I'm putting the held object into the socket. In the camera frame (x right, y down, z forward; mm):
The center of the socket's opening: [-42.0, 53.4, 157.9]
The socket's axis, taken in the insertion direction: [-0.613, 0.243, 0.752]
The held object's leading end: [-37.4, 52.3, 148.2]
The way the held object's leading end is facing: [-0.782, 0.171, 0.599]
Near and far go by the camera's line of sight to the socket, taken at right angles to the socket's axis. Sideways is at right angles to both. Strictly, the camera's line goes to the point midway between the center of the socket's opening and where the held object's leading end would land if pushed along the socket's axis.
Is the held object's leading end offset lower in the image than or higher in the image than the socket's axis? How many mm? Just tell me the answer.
2.1 mm lower
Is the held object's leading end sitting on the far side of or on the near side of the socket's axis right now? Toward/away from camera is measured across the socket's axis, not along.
Near side
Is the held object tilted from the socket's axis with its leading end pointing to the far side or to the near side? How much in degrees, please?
14° to the near side
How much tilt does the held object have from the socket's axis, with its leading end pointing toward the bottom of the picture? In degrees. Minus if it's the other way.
-1
